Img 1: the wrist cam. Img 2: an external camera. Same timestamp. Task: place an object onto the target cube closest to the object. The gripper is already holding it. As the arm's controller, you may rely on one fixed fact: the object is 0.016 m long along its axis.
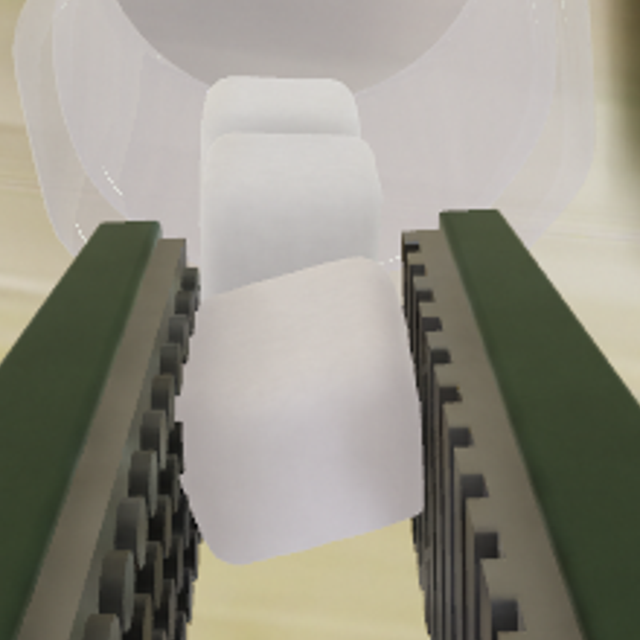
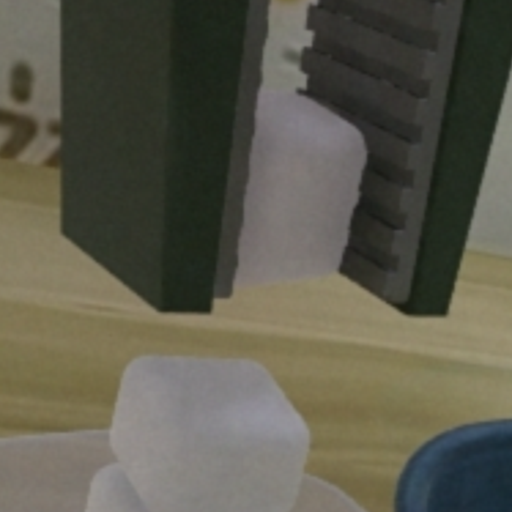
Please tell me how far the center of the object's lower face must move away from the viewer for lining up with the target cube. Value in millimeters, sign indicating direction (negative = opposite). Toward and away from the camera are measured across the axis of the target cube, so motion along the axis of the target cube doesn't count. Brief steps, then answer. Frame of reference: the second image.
The second image: leading end at (248, 263), target cube at (222, 386)
The first image: leading end at (302, 334), target cube at (290, 267)
Let g be the gap along the axis, d the offset away from the second image's camera, and s the offset to the right in the second image
s ≈ -0.5 mm
In the second image it looks 12.7 mm out along the axis: 0.89 g + 0.46 d = 12.7
In the first image it looks 5.0 mm out along the axis: 0.52 g - 0.73 d + 0.44 s = 5.0
Solving: g = 13.1 mm, d = 2.2 mm
So: -2.2
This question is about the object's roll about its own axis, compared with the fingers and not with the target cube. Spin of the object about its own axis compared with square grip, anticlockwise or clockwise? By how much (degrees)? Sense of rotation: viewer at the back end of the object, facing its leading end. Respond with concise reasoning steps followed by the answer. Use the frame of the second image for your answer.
Across its leading end, its midline runs from (208, 237) to (289, 290)
Square in the fingers, that would run from (221, 237) to (276, 291)
So it's rolled about 15° anticlockwise
So: Anticlockwise, 15 degrees
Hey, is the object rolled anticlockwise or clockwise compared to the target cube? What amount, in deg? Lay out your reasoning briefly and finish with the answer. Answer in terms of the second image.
Across its leading end, its midline runs from (208, 237) to (289, 290)
Matched to the target cube, that would run from (226, 237) to (271, 291)
So it's rolled about 20° anticlockwise
So: Anticlockwise, 20 degrees
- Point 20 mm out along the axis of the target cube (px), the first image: (296, 416)
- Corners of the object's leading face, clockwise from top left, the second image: (145, 242), (265, 232), (345, 283), (228, 298)
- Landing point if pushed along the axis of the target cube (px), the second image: (220, 375)
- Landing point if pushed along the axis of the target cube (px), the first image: (298, 246)
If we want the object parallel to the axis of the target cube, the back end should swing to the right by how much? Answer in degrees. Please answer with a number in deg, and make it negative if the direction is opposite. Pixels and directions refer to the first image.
1
